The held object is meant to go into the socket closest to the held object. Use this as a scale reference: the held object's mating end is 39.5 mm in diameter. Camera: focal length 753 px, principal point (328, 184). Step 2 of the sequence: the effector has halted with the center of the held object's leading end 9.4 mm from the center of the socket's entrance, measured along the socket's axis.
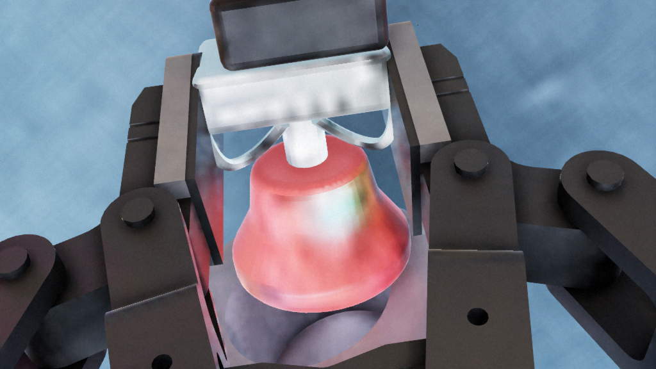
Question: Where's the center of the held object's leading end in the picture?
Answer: (323, 258)
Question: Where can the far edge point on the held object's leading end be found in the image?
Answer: (301, 214)
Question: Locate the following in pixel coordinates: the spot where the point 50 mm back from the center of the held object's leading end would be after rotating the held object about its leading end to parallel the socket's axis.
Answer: (243, 74)
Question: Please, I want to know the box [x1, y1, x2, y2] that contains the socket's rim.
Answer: [225, 232, 390, 368]
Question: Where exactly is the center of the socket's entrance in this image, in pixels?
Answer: (306, 294)
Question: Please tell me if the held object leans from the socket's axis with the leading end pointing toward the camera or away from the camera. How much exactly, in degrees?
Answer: Toward, 5°
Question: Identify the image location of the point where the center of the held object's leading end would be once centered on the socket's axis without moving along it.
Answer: (293, 267)
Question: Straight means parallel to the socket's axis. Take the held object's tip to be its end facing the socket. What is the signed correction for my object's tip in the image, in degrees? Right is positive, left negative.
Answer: 12°
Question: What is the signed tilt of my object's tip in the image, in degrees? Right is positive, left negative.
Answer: -12°
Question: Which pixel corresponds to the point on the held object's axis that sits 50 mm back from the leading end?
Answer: (290, 50)
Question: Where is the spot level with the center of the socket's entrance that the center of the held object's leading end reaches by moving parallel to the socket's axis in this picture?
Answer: (335, 285)
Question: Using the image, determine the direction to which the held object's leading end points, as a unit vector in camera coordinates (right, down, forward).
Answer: [0.13, 0.84, 0.52]
